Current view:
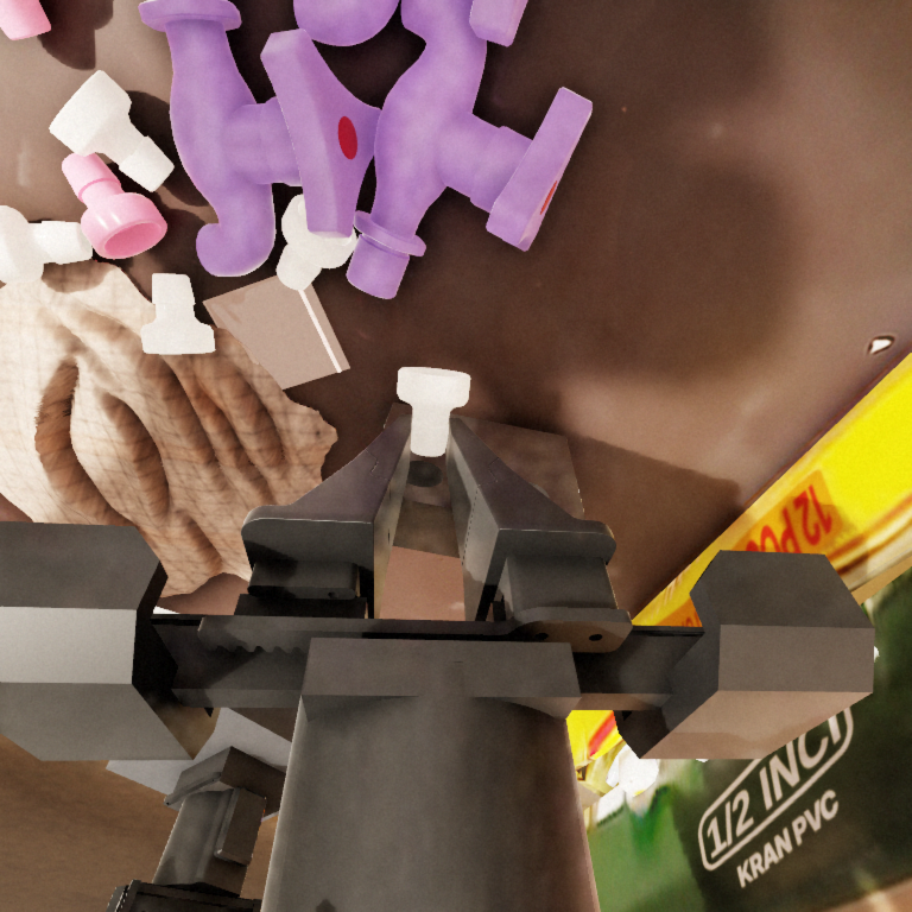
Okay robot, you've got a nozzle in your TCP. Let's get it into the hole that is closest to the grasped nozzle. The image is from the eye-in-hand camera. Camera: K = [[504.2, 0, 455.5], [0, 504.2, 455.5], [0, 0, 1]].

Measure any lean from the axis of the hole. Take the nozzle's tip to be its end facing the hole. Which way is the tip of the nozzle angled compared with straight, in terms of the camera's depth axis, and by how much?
Toward the camera, 17°
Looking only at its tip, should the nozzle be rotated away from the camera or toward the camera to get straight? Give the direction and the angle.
Away from the camera, 17°
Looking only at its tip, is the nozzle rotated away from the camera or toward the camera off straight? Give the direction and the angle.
Toward the camera, 17°
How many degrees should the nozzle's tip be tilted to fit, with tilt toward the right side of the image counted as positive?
-5°
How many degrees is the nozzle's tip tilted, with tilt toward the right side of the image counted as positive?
5°
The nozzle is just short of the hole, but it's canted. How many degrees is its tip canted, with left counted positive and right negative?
-5°
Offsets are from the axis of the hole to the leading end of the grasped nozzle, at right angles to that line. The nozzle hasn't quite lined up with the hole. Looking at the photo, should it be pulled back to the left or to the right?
It should be pulled back to the left.
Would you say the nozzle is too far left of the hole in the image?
No
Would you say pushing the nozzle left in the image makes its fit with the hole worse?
No
